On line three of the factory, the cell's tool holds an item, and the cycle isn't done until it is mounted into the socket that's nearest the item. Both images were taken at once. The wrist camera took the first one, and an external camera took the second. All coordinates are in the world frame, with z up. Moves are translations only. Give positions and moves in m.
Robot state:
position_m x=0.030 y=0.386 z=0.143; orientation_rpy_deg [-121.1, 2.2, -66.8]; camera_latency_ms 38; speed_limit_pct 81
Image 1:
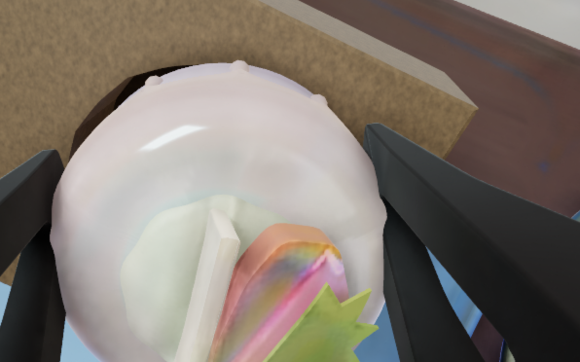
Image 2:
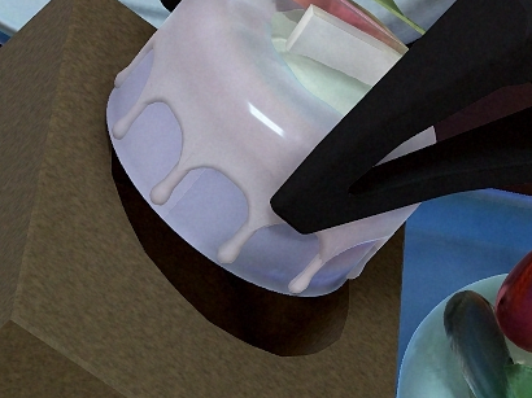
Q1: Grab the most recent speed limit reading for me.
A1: 81%
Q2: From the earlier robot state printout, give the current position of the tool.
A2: x=0.030 y=0.386 z=0.143
